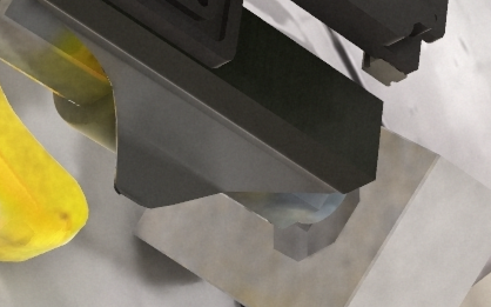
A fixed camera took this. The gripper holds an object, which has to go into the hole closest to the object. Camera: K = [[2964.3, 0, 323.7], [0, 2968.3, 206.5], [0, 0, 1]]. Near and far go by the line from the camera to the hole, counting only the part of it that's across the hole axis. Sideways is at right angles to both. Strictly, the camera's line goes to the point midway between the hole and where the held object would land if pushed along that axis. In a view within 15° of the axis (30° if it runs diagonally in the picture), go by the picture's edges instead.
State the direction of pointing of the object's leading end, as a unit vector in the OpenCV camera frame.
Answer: [0.69, 0.43, 0.58]
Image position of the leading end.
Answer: [321, 187]
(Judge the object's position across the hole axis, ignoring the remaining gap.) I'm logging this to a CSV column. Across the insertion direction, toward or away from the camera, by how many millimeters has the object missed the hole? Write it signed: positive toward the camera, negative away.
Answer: 20.1
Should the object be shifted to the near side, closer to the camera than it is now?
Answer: No
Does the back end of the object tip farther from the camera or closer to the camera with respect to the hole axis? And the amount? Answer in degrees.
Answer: closer, 1°
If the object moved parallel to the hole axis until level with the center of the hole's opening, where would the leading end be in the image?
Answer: [362, 214]
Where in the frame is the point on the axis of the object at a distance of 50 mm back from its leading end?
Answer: [182, 98]
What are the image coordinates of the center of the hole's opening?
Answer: [315, 206]
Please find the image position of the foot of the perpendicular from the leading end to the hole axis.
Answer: [275, 179]
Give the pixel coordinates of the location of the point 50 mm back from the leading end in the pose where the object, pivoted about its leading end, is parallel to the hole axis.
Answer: [182, 96]
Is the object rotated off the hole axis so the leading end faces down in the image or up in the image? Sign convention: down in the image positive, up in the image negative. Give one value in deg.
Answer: -1
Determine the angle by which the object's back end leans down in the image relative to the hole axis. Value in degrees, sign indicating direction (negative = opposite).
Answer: 1
